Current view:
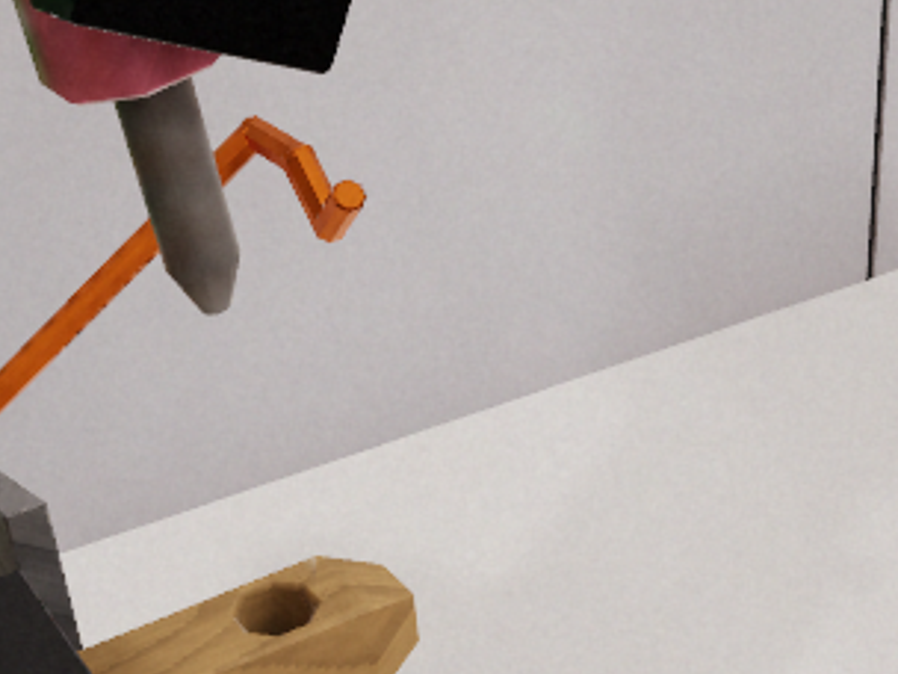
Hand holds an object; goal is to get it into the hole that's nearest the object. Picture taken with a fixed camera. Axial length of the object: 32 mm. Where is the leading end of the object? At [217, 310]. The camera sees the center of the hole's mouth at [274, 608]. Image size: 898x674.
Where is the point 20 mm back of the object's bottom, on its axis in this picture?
[140, 49]

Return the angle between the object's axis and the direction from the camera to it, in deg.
63.1°

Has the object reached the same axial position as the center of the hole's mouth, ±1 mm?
No

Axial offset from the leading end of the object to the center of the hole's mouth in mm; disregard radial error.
26.9 mm

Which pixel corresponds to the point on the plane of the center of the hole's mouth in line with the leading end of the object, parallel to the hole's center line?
[269, 605]

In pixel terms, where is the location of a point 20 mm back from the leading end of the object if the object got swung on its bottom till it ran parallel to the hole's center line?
[170, 42]

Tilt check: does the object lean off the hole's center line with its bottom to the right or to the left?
Right

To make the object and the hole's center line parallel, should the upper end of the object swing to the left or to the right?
Right

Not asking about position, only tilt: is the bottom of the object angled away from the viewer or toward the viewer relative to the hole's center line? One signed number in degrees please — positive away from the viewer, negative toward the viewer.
-0.5

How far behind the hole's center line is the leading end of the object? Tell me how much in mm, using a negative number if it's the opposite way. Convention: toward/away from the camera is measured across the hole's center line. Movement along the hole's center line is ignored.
0.5
